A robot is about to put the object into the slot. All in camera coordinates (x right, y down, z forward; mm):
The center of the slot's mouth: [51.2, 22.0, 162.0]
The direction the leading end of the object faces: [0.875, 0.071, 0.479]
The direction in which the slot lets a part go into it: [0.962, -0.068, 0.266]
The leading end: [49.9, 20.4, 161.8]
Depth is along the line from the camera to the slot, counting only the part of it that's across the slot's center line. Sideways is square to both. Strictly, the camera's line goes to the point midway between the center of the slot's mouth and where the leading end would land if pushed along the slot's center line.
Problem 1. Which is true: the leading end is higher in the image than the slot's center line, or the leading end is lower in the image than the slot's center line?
Higher
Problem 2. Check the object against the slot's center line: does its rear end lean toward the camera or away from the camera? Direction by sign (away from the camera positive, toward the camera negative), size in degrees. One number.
-15
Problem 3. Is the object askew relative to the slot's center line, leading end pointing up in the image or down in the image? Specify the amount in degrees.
Down, 5°
